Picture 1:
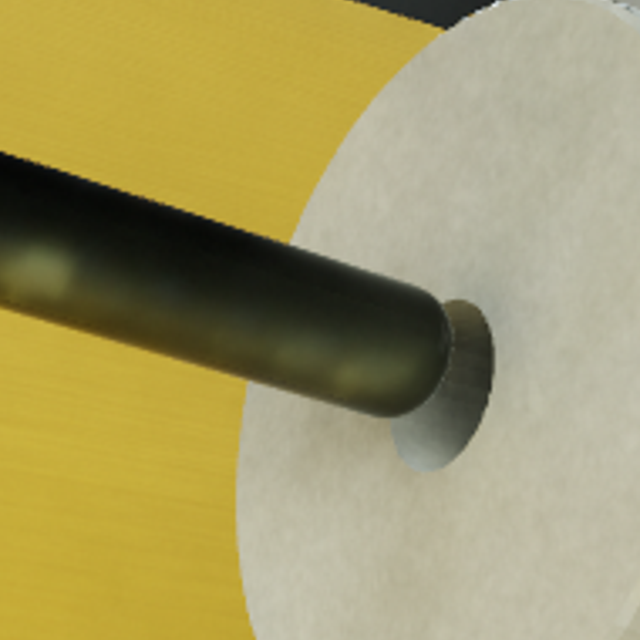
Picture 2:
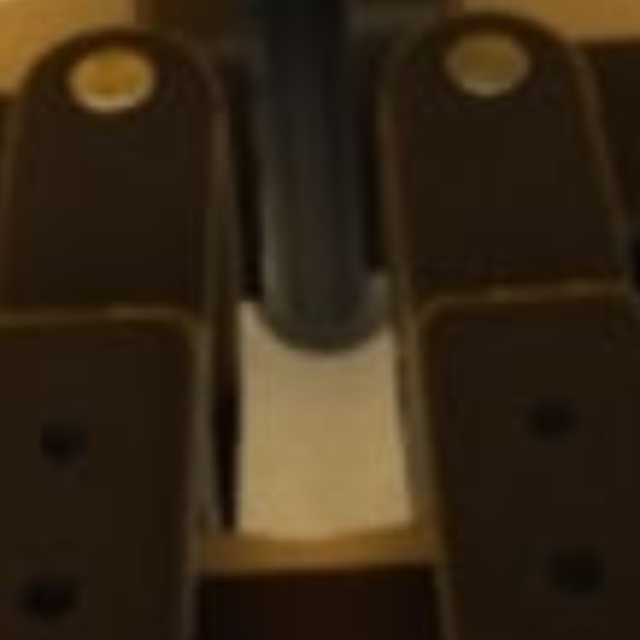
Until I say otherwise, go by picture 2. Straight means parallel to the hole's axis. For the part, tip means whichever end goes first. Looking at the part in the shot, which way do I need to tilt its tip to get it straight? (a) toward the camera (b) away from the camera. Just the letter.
a
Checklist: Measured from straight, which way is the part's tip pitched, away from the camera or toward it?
The tip is pitched 4° away from the camera.
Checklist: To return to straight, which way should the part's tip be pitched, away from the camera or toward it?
The tip should be pitched 4° toward the camera.
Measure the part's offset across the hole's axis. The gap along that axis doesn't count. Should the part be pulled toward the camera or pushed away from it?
pushed
